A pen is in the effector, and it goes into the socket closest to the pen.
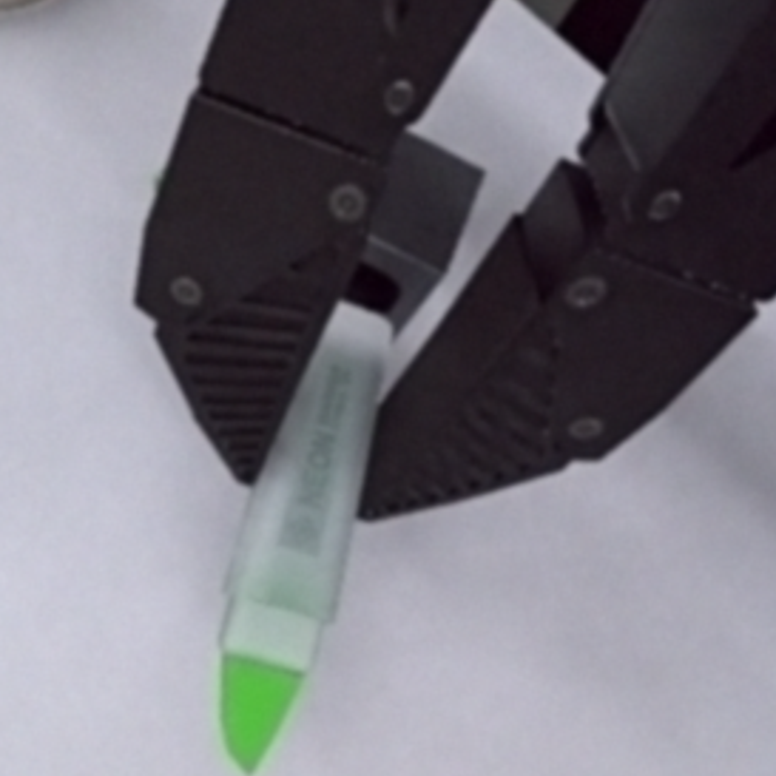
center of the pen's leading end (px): x=348, y=318
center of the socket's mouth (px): x=352, y=281
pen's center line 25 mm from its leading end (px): x=327, y=400
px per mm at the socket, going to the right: 3.8
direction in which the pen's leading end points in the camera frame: [0.25, -0.88, 0.41]
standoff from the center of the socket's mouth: 0.0068 m
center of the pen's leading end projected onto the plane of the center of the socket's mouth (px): x=357, y=299
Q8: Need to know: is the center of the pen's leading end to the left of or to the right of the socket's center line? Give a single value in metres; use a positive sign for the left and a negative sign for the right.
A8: -0.0031
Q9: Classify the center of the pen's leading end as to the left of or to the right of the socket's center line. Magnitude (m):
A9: right, 0.0031 m
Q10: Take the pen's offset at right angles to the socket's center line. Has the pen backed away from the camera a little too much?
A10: Yes
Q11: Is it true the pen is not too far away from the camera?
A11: No
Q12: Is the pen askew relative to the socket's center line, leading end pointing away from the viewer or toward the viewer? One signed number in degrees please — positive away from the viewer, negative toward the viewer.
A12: -1
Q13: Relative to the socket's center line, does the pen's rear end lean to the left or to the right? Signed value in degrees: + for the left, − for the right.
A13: -9
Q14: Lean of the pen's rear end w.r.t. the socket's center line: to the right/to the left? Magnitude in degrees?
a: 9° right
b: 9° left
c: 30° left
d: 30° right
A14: a
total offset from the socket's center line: 0.0066 m
